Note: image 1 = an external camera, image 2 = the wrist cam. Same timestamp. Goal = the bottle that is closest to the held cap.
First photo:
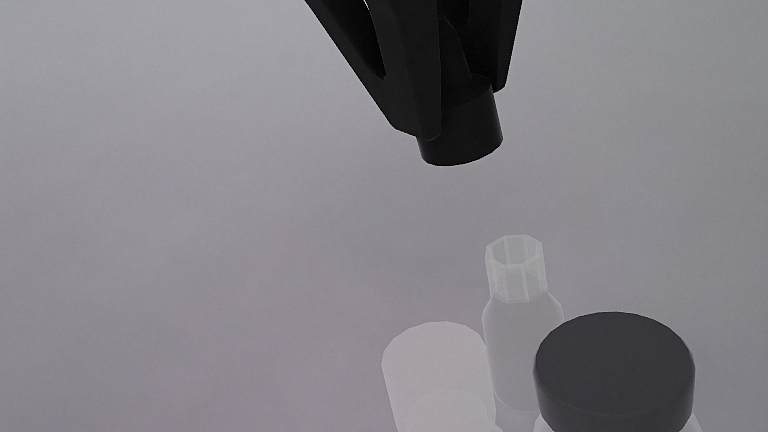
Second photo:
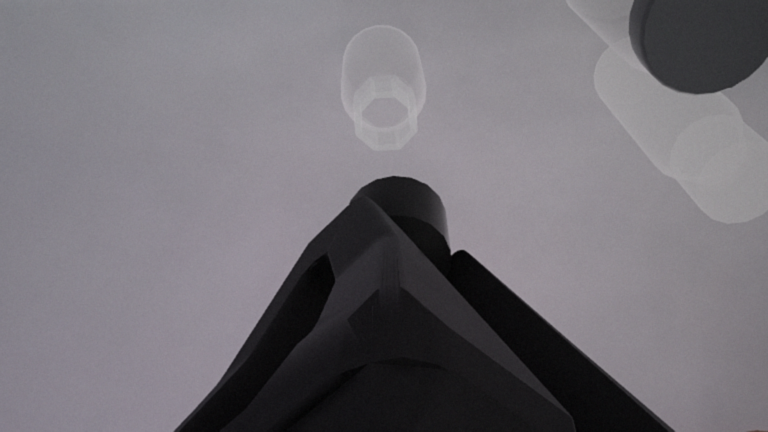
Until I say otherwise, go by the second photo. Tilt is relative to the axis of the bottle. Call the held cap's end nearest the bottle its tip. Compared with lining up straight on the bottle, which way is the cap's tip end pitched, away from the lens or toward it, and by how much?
Toward the lens, 5.6°
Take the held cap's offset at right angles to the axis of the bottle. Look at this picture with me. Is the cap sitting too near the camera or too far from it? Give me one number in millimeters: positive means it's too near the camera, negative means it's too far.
-8.1 mm
